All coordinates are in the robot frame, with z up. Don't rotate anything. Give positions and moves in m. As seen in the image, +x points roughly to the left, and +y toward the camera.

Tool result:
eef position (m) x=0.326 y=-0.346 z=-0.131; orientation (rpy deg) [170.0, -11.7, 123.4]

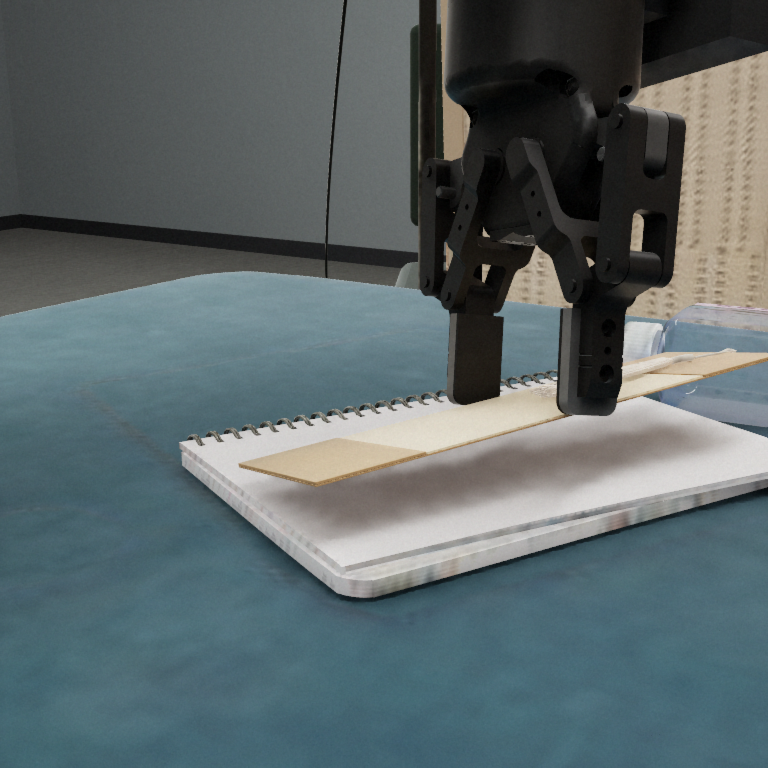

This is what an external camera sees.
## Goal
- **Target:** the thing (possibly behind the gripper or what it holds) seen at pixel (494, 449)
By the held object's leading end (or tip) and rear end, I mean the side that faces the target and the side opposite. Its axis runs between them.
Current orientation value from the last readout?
[170.0, -11.7, 123.4]
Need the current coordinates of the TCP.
x=0.326 y=-0.346 z=-0.131
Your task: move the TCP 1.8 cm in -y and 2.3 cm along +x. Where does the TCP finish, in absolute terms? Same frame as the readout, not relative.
x=0.349 y=-0.364 z=-0.131
